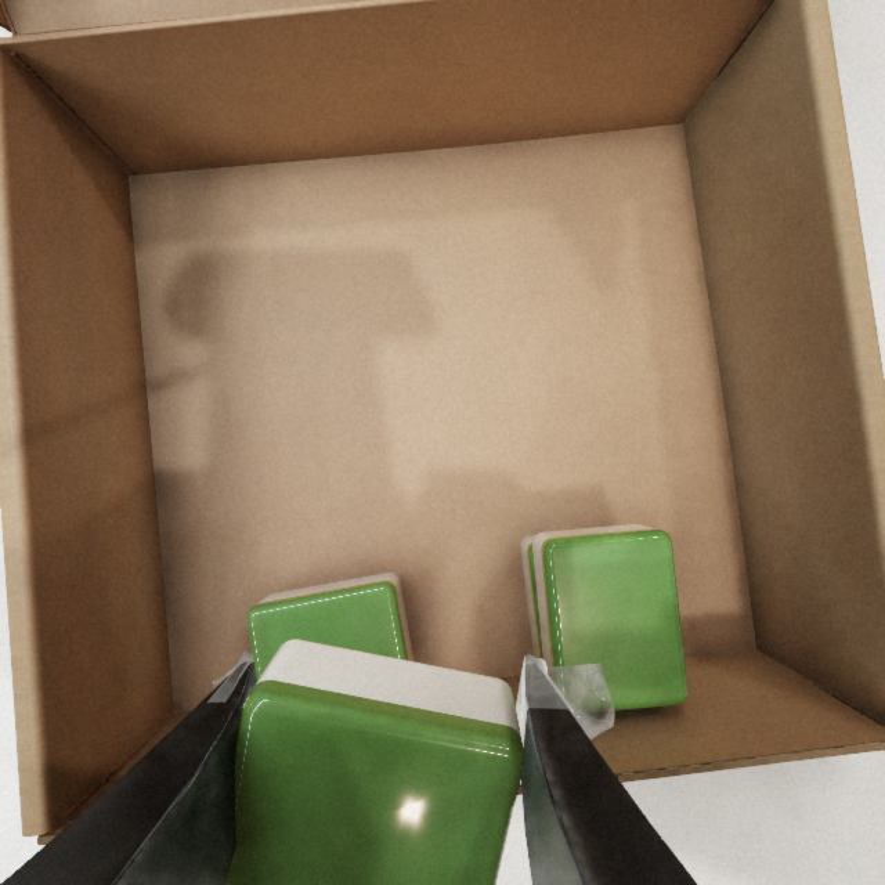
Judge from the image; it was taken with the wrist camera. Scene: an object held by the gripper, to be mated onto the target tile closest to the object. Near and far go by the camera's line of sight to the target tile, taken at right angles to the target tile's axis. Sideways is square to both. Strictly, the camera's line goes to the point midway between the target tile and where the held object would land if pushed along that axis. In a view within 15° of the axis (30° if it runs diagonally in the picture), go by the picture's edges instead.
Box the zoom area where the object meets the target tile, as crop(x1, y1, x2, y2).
crop(80, 355, 610, 885)
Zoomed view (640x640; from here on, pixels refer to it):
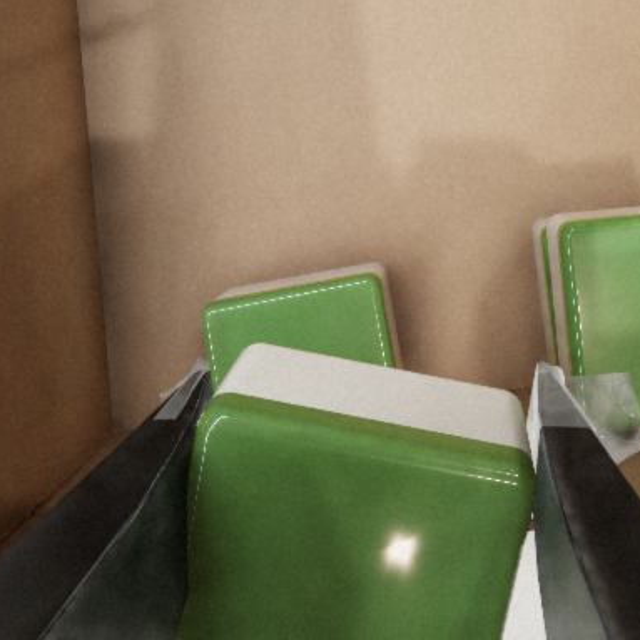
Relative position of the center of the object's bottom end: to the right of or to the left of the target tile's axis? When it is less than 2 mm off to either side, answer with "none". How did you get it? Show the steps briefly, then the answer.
Leading end at (366, 458), target tile at (298, 359)
Gap along the axis ≈ 56.1 mm
Pushed straight on, it lands at (389, 352)
Its miss has a component of 80.4 px to the right
Scale that way ≈ 4.21 px/mm
Offset = 80.4 / 4.21 = 19.1 mm
Final answer: Right
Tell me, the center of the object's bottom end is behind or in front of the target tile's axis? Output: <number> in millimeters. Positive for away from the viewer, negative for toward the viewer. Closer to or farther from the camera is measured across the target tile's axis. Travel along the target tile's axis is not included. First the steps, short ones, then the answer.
Leading end at (366, 458), target tile at (298, 359)
Gap along the axis ≈ 56.1 mm
Pushed straight on, it lands at (389, 352)
Its miss has a component of 43.2 px toward the viewer
Scale that way ≈ 4.29 px/mm
Offset = 43.2 / 4.29 = 10.1 mm
Final answer: -10.1
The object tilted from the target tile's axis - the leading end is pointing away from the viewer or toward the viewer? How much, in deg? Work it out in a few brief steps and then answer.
If it were straight, the object would be seen about 24° from end-on
It's seen about 33° from end-on
Its rear end leans 33 - 24 = 9° away from the viewer, so its leading end points toward the viewer
Final answer: Toward, 9 deg
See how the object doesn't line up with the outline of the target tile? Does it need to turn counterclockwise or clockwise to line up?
counterclockwise
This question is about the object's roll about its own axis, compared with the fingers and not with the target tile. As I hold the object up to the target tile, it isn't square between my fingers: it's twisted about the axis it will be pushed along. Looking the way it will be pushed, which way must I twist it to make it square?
Counterclockwise
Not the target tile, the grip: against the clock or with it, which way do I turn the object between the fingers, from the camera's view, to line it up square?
against
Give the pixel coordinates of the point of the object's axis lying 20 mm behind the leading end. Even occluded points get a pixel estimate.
(348, 553)
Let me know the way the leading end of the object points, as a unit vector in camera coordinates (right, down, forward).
[0.01, -0.11, 0.99]
